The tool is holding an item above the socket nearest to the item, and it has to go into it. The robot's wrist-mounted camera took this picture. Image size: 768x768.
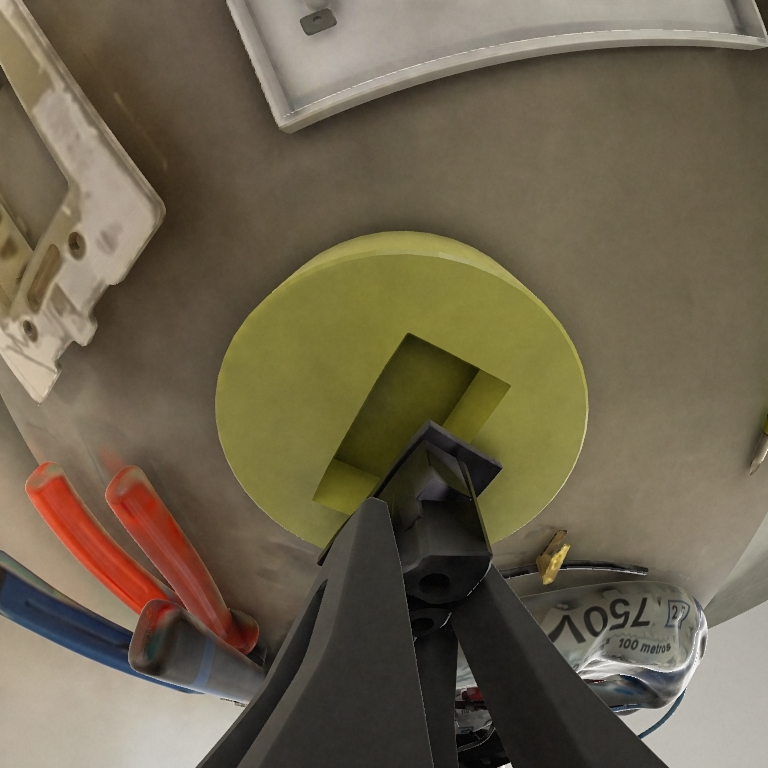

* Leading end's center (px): (403, 514)
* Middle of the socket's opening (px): (401, 450)
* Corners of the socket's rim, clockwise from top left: (404, 330), (513, 385), (398, 532), (309, 499)
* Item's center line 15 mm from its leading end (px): (412, 567)
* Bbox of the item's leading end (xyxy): [315, 416, 501, 584]
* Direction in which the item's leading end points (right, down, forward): [-0.06, -0.35, 0.93]
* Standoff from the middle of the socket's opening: 3.9 mm
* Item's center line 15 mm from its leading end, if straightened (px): (403, 574)
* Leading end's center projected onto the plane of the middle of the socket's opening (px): (404, 500)
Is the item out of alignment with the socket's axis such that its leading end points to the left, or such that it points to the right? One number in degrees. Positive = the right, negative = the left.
-6
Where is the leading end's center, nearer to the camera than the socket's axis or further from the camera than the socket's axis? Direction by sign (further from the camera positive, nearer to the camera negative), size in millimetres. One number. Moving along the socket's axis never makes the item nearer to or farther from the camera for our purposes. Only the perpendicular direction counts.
13.5
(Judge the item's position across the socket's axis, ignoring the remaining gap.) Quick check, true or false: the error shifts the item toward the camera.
False
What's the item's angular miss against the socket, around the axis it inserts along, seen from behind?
7 degrees clockwise
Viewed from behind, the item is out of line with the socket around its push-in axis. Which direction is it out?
Clockwise
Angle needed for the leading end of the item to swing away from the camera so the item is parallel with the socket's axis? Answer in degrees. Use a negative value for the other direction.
-8
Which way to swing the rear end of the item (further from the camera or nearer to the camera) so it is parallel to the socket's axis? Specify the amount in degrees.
8 degrees further
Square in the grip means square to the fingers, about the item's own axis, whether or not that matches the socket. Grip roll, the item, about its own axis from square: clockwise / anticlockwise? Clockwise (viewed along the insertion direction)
Clockwise
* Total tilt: 10 degrees
